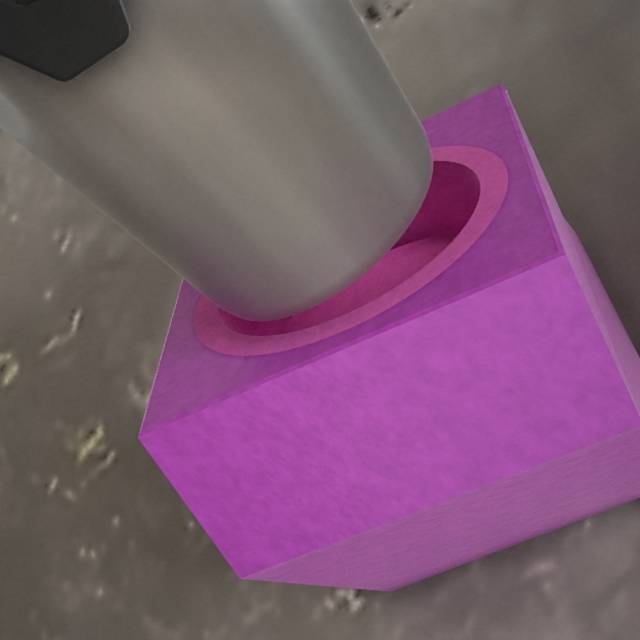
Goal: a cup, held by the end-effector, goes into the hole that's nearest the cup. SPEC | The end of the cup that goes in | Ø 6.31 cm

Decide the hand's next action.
Swing the cup's rear end 10 deg right and 8 deg farther from the camera, pivoting on its leading end. Move the cup 1.9 mm right and 7.3 mm farther from the camera. Then slide it straight in.
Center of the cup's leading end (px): (324, 223)
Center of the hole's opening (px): (345, 243)
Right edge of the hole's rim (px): (473, 170)
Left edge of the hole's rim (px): (218, 314)
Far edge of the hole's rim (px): (320, 199)
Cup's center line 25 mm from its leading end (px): (257, 144)
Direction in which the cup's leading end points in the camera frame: [0.57, 0.62, 0.54]
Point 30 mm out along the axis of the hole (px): (284, 133)
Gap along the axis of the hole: 9.6 mm
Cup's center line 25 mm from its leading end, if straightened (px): (270, 128)
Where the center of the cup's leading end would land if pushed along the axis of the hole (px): (344, 258)
